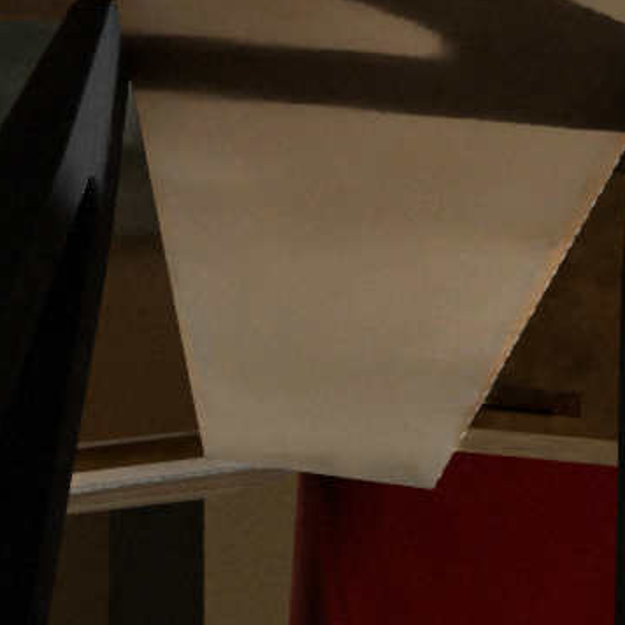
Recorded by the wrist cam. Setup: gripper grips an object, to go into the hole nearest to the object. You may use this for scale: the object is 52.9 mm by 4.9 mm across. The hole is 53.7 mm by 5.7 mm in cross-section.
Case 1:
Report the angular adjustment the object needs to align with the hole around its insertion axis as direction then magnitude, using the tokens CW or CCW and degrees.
CCW 2.0

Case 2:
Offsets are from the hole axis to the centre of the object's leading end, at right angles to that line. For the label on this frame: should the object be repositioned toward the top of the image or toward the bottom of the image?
Top

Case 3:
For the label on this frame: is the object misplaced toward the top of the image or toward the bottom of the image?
Bottom

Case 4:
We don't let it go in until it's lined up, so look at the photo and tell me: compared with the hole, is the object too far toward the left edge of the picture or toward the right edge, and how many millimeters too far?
Toward the left edge, 35.3 mm

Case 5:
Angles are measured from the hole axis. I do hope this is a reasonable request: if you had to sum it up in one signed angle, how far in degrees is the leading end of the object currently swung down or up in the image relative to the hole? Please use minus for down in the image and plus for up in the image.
-6.0°
